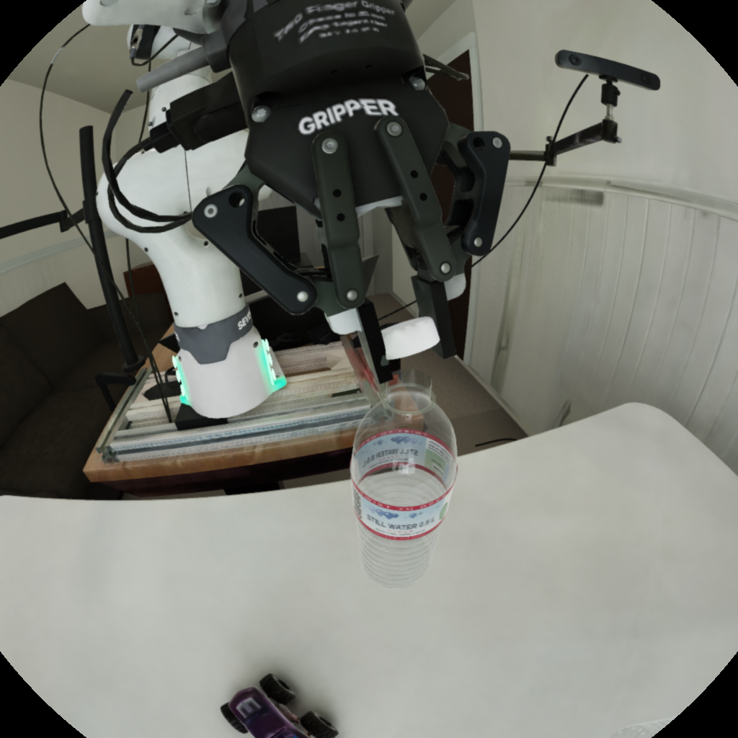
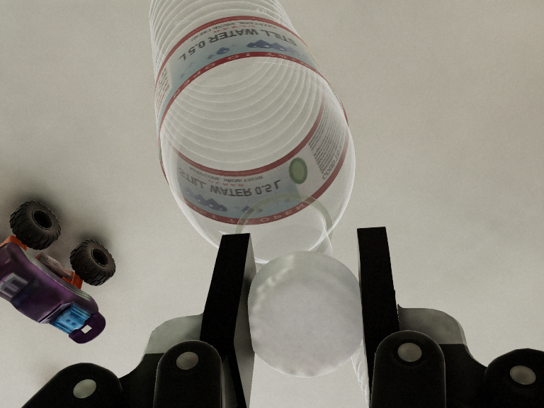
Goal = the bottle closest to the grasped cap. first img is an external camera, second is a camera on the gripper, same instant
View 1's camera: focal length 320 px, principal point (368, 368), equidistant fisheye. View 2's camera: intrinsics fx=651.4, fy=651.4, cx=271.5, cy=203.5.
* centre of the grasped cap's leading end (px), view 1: (410, 349)
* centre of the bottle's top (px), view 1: (409, 380)
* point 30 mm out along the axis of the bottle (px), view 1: (410, 322)
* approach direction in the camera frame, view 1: [0.03, 0.87, 0.49]
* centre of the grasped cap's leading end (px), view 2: (305, 304)
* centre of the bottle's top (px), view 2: (291, 258)
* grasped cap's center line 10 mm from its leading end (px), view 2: (303, 323)
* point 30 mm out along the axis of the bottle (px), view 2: (316, 342)
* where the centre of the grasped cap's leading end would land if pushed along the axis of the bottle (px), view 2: (291, 260)
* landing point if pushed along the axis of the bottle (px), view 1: (409, 380)

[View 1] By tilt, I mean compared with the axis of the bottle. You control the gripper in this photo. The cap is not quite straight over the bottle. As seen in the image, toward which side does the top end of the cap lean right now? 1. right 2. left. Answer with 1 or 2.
2

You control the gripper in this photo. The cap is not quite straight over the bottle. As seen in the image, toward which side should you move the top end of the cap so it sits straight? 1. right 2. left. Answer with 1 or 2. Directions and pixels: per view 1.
1

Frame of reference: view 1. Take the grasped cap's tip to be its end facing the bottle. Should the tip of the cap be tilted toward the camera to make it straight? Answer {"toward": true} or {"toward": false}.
{"toward": false}
